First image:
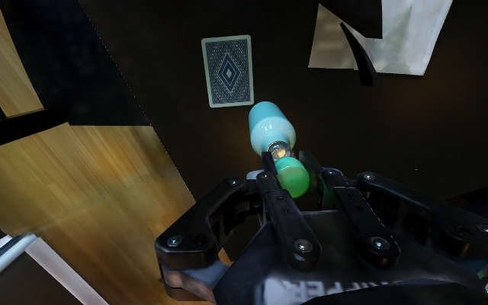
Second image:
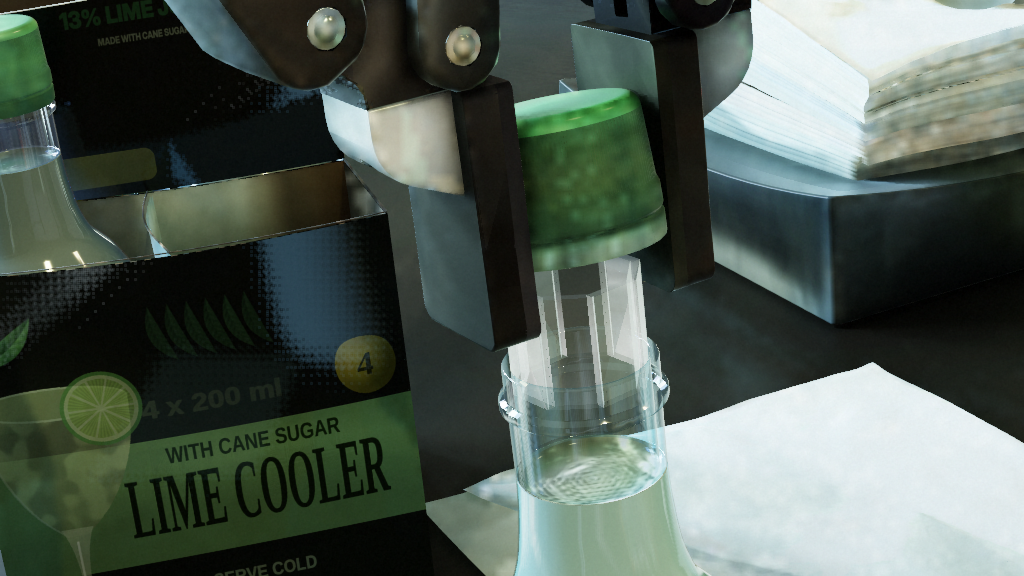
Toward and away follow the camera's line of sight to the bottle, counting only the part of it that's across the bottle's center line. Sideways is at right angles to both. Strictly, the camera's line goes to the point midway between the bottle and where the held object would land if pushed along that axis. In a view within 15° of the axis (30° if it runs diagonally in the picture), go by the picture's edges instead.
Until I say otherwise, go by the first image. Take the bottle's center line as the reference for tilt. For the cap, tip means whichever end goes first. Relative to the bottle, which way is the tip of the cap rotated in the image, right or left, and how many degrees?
Left, 3.6 degrees
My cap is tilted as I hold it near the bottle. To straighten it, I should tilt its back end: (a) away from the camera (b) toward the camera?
a
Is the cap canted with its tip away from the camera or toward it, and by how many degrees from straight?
Tip away from the camera, 9.2°
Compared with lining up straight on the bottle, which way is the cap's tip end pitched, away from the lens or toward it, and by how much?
Away from the lens, 9.2°
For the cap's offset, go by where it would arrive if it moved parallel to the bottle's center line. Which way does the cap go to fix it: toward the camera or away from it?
Toward the camera, 1.8 mm.
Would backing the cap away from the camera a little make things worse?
Yes
